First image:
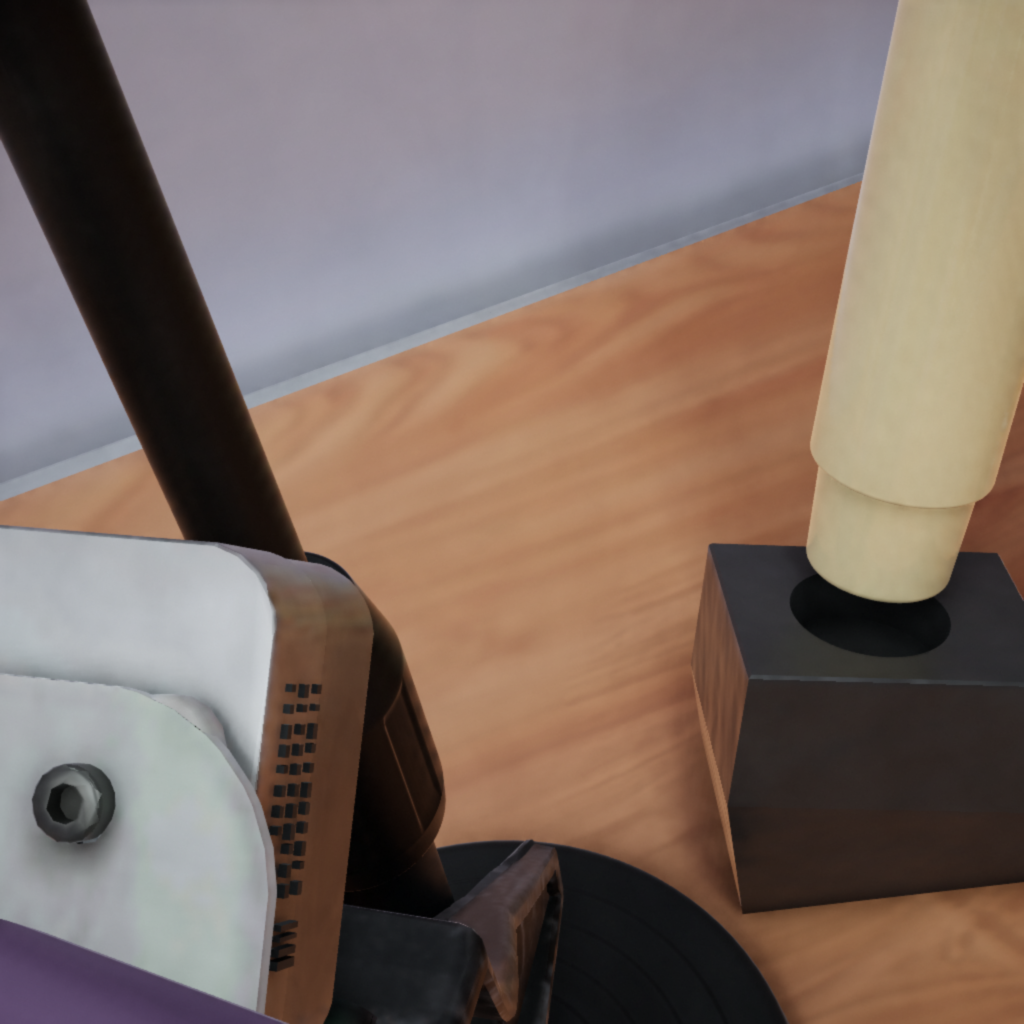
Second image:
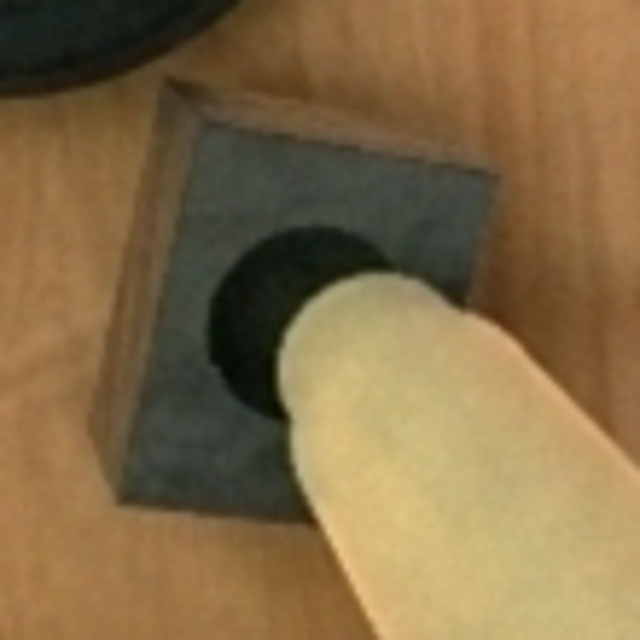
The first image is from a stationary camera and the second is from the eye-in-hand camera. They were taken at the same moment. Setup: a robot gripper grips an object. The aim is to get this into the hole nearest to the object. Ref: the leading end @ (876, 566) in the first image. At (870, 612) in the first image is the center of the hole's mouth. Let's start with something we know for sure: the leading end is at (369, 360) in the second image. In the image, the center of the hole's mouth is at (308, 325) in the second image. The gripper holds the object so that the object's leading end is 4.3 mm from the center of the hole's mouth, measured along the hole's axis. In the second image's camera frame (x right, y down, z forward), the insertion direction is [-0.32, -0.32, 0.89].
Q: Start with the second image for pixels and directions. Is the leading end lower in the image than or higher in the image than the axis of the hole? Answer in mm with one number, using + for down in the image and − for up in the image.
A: +4.2

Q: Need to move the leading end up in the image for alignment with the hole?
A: Yes

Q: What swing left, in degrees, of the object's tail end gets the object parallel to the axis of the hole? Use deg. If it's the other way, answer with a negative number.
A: -1

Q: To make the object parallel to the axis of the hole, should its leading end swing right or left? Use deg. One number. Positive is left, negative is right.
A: +1

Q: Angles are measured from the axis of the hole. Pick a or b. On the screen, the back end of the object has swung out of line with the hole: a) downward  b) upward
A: a

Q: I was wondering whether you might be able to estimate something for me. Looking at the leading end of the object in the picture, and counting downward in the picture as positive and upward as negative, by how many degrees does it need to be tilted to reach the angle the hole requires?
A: +2°

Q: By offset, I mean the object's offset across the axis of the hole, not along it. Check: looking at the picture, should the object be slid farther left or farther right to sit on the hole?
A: Farther left

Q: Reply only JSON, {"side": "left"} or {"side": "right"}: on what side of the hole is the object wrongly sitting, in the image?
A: {"side": "right"}

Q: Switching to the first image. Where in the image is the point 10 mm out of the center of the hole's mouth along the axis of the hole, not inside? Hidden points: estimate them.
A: (879, 562)

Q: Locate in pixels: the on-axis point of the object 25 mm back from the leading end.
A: (906, 440)

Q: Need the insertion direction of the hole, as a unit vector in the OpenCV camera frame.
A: [-0.08, 0.87, 0.49]

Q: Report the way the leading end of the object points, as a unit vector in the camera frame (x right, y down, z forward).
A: [-0.11, 0.86, 0.50]

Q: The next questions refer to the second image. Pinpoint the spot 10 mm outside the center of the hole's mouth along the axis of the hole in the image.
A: (328, 352)

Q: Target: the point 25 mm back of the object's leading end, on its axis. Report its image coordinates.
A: (426, 440)

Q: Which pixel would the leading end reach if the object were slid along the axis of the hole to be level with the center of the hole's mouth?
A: (359, 348)

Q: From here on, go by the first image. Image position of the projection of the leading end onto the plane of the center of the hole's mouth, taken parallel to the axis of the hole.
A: (872, 587)

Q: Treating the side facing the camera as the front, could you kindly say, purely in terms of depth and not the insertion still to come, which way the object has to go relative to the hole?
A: Toward the front

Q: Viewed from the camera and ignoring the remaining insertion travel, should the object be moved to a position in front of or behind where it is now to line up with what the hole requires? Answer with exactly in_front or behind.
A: in_front
